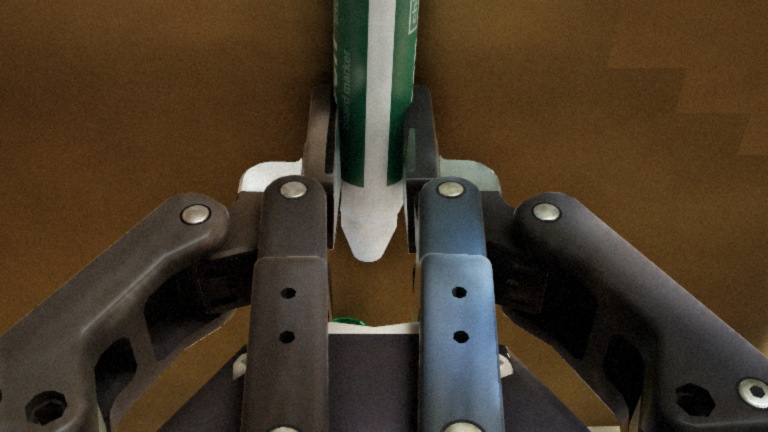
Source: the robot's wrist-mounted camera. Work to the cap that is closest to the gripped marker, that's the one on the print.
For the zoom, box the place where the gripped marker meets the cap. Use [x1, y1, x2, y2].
[170, 50, 540, 420]
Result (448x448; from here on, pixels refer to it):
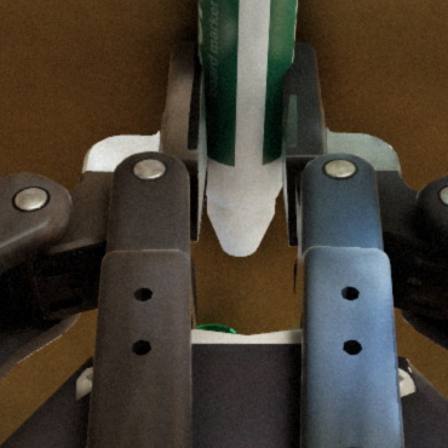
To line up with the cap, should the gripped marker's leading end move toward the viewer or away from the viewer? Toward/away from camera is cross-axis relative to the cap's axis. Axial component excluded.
toward
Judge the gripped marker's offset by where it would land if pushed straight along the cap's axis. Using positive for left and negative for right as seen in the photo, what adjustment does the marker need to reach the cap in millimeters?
+6 mm
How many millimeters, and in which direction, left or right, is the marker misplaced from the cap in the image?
6 mm, right
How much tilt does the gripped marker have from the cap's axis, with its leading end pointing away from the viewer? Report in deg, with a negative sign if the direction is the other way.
1
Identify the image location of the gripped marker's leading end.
(239, 244)
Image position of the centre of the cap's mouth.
(211, 347)
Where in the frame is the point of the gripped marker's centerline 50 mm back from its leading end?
(246, 46)
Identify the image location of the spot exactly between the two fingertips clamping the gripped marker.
(243, 84)
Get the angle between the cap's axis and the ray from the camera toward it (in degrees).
43 degrees
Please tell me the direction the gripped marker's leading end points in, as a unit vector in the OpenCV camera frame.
[-0.04, 0.77, 0.64]
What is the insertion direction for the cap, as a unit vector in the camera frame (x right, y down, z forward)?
[-0.03, 0.78, 0.63]
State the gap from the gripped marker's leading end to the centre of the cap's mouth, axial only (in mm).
31 mm
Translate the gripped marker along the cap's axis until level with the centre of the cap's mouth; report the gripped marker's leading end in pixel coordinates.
(237, 341)
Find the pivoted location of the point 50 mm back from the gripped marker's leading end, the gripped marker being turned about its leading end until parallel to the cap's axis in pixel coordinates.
(243, 43)
